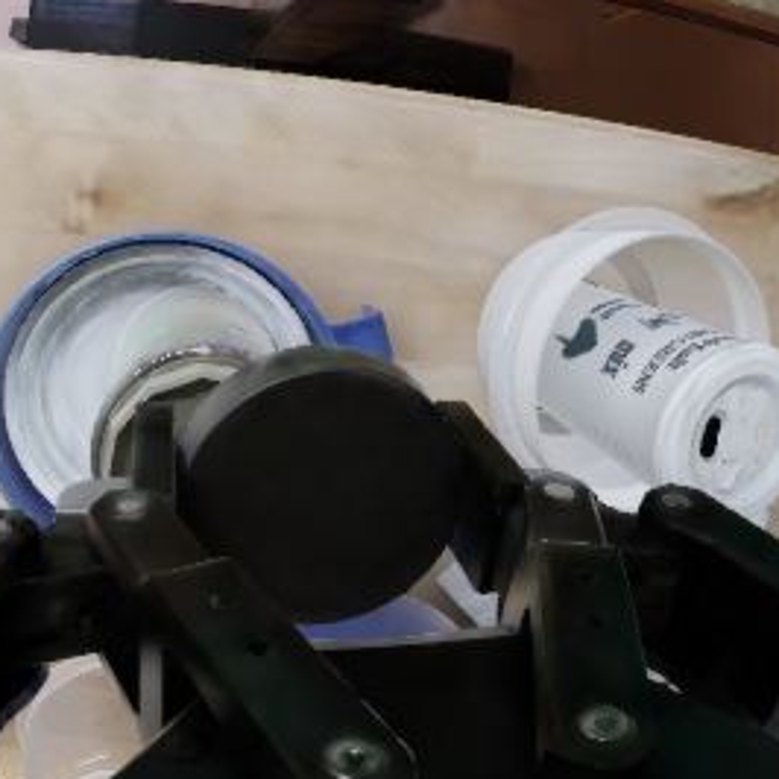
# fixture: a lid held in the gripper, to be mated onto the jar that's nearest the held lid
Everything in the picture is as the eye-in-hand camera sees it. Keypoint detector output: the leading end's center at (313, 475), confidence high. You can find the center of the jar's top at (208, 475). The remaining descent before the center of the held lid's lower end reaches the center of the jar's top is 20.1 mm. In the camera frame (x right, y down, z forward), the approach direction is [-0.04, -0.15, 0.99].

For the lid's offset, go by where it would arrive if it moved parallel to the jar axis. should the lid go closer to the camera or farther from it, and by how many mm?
farther from the camera, 2 mm
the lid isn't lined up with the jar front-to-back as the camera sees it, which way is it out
forward, toward the camera
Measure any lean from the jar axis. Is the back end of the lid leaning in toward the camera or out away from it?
away
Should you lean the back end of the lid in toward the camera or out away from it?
toward
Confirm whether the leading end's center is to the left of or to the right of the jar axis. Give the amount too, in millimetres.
right, 19 mm
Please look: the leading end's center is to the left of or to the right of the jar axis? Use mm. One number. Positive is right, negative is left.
+19
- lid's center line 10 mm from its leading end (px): (324, 500)
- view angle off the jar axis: 21 degrees
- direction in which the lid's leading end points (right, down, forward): [-0.06, -0.23, 0.97]
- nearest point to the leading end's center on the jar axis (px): (214, 514)
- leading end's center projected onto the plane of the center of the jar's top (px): (297, 439)
